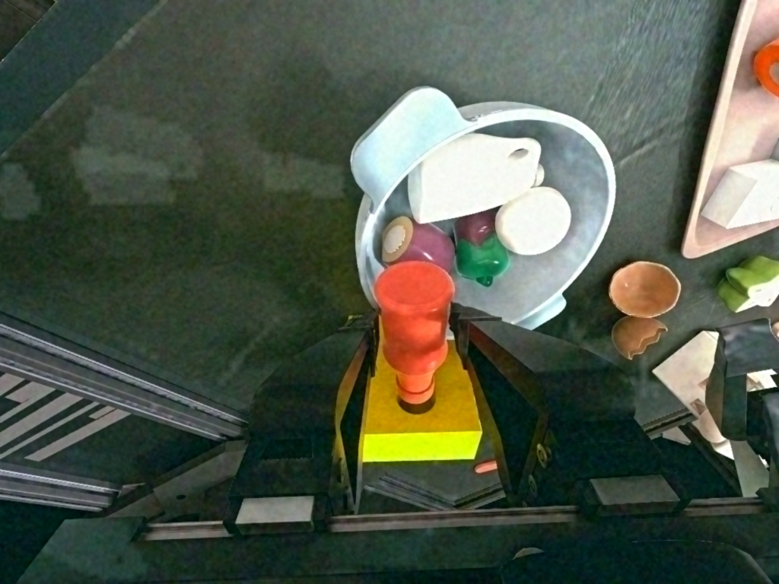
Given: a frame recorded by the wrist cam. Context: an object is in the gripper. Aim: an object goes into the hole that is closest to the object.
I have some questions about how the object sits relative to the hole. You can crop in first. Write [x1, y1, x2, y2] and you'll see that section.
[320, 310, 520, 510]
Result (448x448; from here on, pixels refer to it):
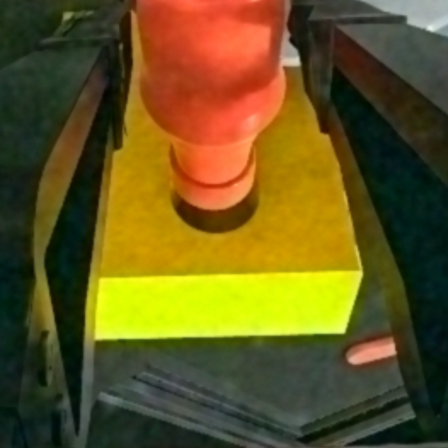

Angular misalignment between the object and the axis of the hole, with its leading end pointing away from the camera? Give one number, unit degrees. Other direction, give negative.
-1

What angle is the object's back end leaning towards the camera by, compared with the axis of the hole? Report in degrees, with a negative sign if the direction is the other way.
-1
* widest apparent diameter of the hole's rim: 91 px
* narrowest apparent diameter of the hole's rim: 82 px
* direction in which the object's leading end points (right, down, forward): [0.06, 0.75, 0.66]
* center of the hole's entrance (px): [214, 190]
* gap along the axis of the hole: 10.8 mm

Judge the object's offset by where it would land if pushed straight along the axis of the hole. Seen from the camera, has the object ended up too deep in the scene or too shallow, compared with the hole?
Too shallow
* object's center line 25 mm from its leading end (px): [211, 111]

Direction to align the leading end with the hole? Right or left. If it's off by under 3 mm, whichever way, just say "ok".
ok
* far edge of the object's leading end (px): [212, 139]
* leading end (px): [212, 174]
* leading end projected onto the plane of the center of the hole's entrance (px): [212, 197]
